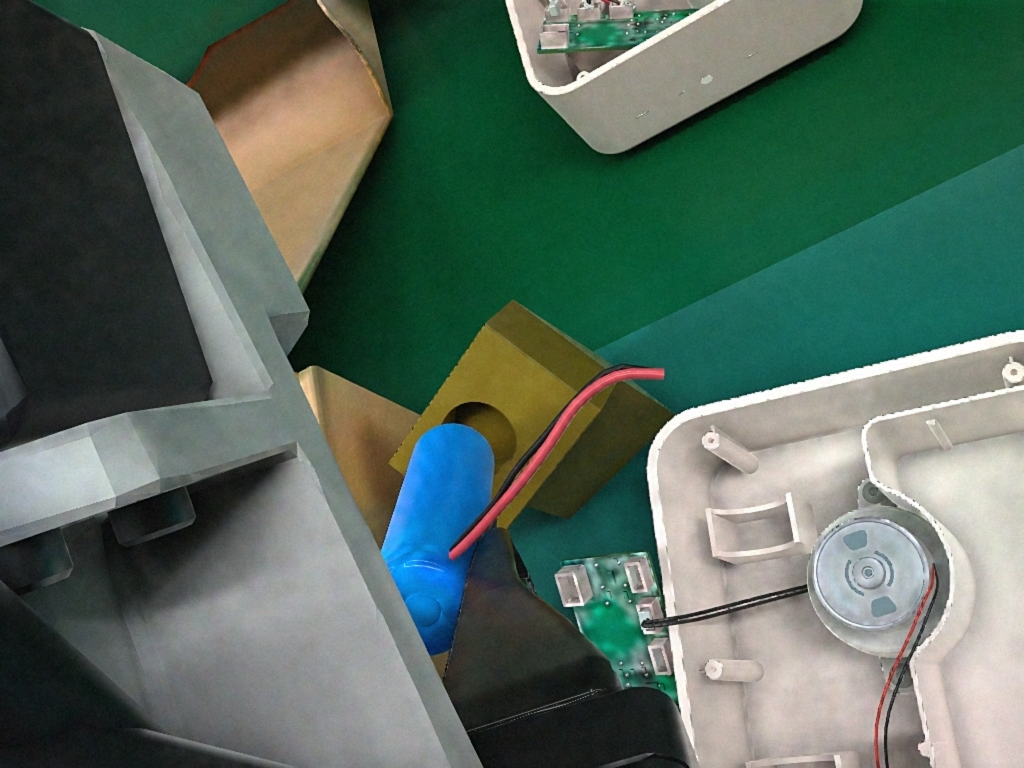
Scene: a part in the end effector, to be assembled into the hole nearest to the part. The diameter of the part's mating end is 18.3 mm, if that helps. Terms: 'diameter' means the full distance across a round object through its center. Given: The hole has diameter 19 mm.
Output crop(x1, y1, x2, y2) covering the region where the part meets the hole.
crop(190, 260, 550, 620)
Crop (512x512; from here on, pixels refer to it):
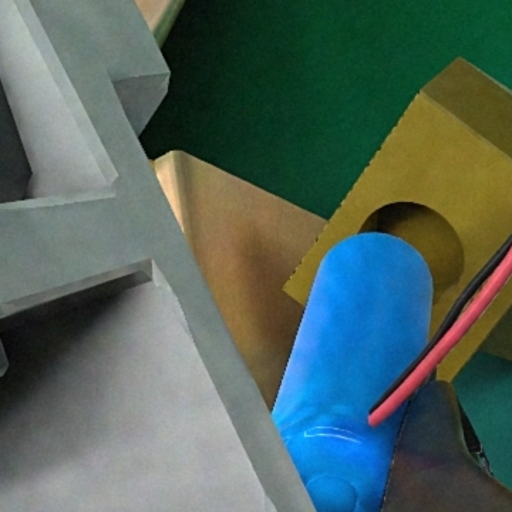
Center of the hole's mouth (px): [409, 255]
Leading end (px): [374, 285]
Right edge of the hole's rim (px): [464, 261]
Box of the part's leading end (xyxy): [316, 230, 432, 339]
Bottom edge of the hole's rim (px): [409, 308]
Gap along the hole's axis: 18.1 mm
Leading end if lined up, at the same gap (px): [375, 296]

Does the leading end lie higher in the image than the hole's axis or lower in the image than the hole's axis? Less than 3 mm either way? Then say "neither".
neither

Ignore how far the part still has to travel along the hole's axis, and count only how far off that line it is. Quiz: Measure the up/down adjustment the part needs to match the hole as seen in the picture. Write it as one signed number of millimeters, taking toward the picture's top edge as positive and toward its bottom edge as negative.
-1.8 mm

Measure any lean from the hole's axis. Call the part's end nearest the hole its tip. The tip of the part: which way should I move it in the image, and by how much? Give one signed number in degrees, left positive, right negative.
-14°

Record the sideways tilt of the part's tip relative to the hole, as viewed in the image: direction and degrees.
Left, 14°
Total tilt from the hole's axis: 14°
